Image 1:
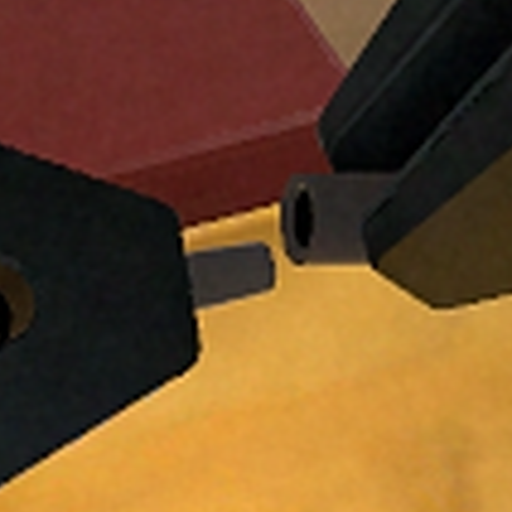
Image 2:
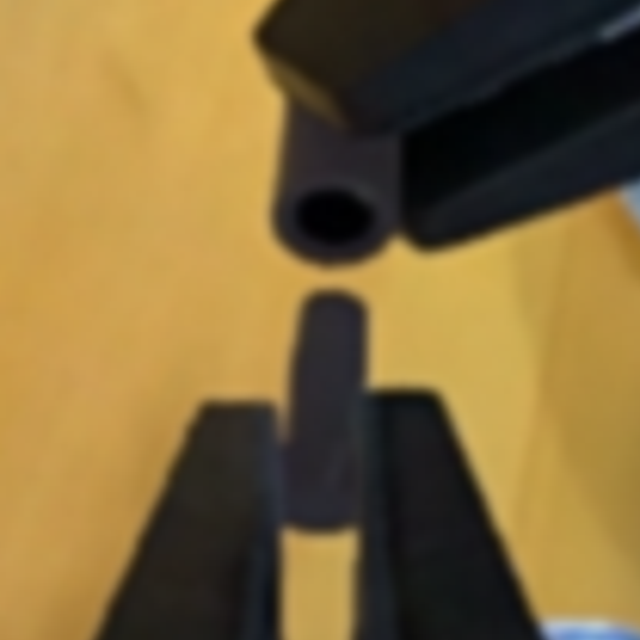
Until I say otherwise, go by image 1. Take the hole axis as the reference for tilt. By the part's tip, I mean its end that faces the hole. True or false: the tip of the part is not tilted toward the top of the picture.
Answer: False

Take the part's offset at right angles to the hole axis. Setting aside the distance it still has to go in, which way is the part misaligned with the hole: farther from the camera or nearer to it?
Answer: Nearer

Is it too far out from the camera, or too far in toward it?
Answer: Too far in toward the camera, 1 mm.

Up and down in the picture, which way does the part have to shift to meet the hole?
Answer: Up

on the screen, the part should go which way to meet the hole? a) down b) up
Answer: b
